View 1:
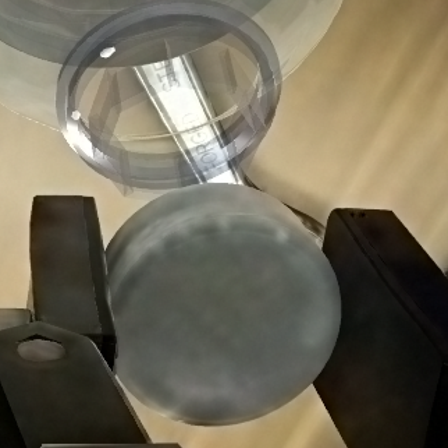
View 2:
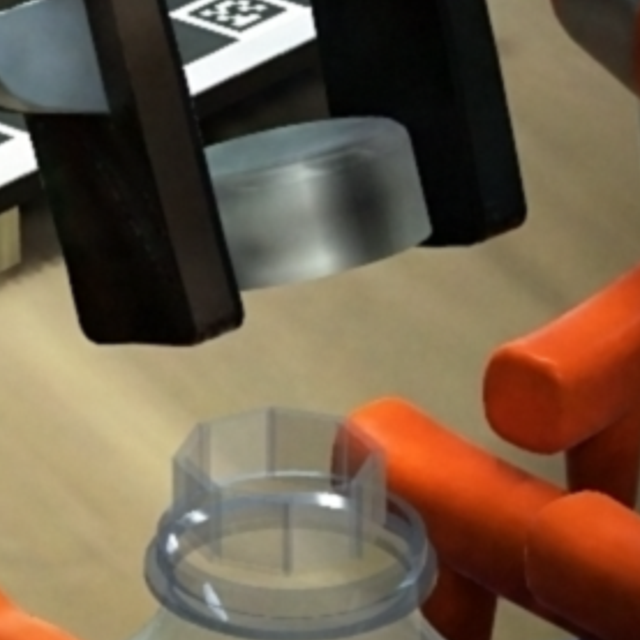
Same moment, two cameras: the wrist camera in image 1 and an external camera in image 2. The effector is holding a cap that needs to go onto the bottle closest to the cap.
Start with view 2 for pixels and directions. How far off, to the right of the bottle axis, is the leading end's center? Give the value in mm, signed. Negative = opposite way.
2.1

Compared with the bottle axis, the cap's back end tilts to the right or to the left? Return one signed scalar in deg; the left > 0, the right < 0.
13

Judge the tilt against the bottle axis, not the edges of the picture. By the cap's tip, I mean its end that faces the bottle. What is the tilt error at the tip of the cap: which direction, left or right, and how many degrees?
Right, 13°

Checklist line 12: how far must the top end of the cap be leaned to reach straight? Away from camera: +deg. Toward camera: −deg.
-15°

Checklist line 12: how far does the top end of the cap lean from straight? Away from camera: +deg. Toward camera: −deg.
15°

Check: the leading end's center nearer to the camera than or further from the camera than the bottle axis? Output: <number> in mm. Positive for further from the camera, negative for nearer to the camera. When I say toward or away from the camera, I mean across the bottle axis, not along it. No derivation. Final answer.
-1.5

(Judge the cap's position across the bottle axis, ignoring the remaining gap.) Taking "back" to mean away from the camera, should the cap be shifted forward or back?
back
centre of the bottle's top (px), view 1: [178, 144]
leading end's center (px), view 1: [205, 288]
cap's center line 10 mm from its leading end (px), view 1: [220, 328]
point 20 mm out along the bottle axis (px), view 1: [199, 255]
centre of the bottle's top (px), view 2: [279, 454]
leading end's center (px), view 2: [302, 257]
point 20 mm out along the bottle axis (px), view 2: [280, 276]
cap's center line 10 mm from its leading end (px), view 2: [281, 160]
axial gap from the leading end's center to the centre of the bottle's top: 22.9 mm
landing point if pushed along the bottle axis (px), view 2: [300, 461]
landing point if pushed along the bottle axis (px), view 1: [181, 159]
